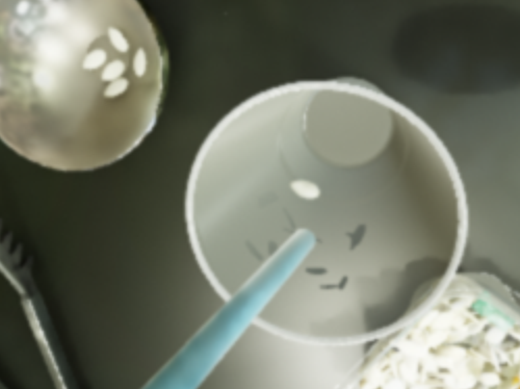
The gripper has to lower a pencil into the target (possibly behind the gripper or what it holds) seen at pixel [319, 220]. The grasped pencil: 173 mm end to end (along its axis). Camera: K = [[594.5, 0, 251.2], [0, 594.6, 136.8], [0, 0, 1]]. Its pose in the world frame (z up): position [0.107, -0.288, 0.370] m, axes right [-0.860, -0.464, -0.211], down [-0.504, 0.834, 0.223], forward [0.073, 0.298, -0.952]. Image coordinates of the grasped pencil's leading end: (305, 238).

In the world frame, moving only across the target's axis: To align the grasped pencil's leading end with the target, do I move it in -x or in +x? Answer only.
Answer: -x

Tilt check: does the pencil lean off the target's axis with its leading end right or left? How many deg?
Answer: 9° right

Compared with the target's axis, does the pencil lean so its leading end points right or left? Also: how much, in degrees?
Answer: 9° right

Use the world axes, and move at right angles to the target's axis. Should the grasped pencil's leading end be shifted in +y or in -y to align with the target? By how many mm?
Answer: 4.3 mm +y

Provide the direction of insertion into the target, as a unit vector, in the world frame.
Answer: [0.00, 0.00, -1.00]

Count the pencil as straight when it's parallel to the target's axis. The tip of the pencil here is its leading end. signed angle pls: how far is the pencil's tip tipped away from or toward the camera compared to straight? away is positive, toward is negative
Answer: +2°

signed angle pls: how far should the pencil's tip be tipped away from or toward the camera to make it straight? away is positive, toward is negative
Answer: -2°

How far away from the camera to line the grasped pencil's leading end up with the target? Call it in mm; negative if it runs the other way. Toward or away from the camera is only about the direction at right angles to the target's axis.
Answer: 5.0

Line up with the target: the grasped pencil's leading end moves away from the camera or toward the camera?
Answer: away

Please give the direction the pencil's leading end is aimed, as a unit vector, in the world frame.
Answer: [-0.17, -0.01, -0.99]

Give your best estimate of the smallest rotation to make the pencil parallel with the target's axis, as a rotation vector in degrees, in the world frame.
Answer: [1, -10, 0]
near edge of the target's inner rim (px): (358, 93)
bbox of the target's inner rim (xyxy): [192, 88, 459, 340]
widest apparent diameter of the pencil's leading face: 23 px
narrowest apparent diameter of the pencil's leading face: 21 px
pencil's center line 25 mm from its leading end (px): (279, 267)
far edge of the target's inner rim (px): (284, 333)
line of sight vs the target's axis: 22°
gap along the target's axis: 29.9 mm
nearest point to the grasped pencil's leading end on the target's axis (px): (308, 256)
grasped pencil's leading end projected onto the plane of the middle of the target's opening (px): (316, 205)
